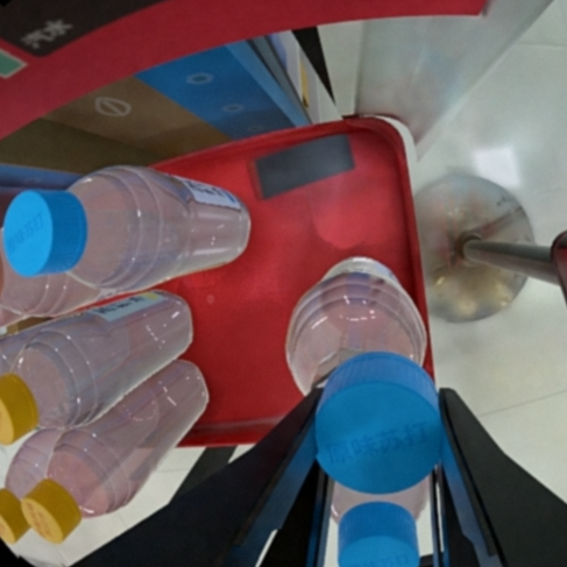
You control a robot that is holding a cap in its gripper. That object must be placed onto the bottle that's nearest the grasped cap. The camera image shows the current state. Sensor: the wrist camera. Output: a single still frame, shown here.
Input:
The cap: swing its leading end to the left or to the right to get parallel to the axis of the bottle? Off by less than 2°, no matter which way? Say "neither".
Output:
Left
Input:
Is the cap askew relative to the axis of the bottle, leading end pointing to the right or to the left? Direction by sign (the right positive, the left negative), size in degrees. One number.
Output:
4
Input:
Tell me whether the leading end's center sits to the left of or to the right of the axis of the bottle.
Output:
Right
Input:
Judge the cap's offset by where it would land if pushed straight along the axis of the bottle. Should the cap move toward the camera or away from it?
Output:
away
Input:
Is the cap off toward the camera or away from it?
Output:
toward
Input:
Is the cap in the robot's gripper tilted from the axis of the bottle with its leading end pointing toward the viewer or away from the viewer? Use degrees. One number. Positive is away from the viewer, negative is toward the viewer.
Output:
1
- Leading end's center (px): (379, 407)
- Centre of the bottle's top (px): (350, 405)
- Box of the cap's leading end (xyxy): [321, 351, 438, 456]
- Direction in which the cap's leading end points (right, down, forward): [0.03, -0.18, 0.98]
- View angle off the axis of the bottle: 25°
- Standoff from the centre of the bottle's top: 8.3 mm
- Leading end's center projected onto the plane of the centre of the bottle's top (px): (378, 394)
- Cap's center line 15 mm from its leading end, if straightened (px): (382, 435)
